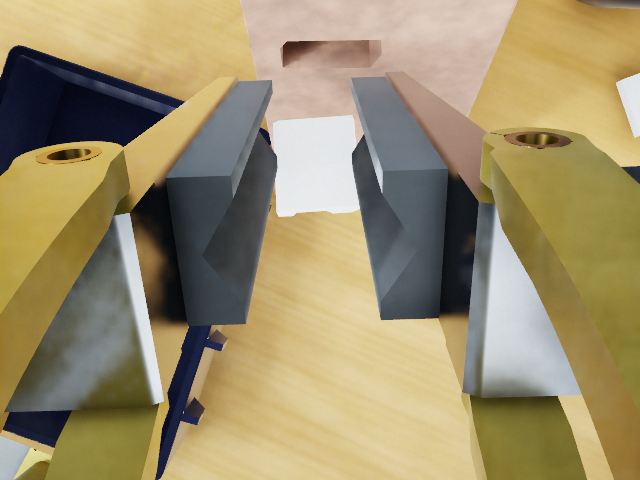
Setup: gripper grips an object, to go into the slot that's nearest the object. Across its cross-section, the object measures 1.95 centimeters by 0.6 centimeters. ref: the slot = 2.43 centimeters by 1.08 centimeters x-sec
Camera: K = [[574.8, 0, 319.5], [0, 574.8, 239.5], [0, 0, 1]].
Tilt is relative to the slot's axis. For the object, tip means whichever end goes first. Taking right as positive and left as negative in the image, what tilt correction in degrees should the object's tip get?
3.1°
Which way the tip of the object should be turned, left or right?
It should be turned to the right.
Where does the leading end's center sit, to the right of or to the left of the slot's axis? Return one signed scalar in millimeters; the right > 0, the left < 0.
-4.3
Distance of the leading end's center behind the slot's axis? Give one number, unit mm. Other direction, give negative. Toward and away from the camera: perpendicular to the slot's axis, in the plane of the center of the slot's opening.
+5.7
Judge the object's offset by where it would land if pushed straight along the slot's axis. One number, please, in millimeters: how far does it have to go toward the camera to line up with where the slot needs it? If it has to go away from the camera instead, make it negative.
+5.7 mm
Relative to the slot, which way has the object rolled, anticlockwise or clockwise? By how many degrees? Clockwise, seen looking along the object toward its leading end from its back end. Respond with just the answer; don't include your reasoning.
1.7° anticlockwise
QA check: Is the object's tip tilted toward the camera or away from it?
The tip is tilted 6.8° toward the camera.
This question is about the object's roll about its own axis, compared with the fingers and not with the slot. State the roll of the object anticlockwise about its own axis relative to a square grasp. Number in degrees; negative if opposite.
+2.0
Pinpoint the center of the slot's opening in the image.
x=331, y=54
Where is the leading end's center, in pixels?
x=313, y=123
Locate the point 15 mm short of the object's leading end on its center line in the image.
x=317, y=182
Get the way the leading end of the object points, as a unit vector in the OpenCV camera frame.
[-0.06, -0.98, 0.20]
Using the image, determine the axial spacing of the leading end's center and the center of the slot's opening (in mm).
15.2
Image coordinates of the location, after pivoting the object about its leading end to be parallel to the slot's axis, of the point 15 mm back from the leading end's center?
x=313, y=180
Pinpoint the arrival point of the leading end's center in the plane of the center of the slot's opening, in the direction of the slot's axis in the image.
x=313, y=69
